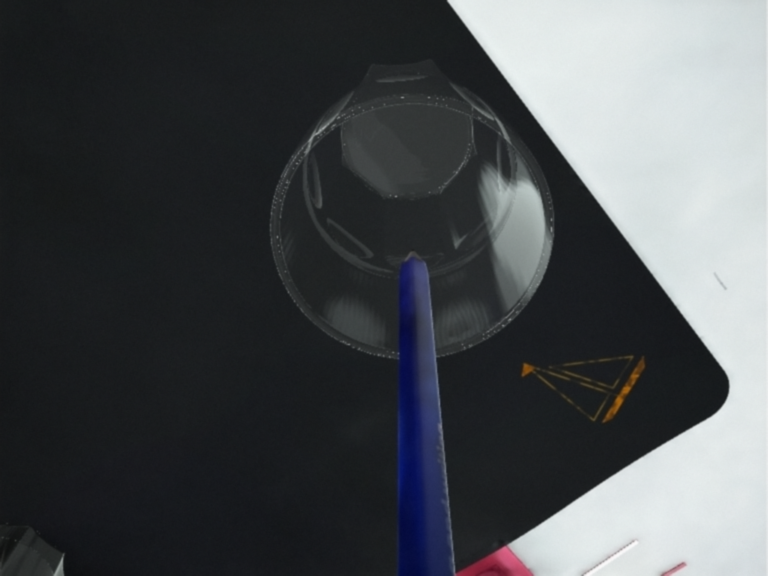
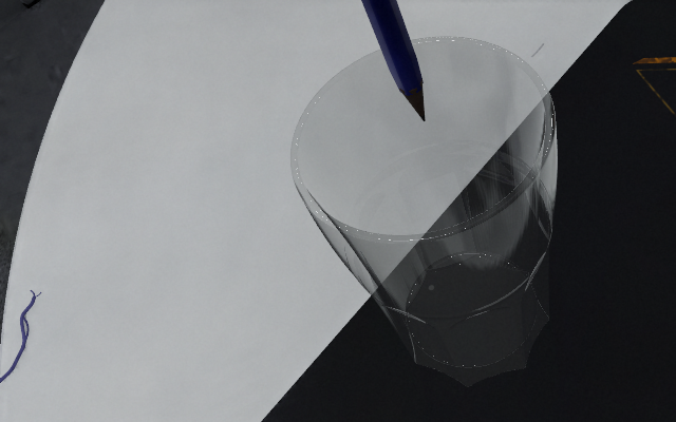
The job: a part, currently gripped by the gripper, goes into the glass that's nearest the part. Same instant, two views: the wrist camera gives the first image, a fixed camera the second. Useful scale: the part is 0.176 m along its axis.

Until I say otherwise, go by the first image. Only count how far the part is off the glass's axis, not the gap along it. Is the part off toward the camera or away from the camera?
away from the camera
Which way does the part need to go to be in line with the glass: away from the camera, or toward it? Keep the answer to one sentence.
It needs to go toward the camera.
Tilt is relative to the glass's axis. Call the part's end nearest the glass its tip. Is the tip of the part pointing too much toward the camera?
No
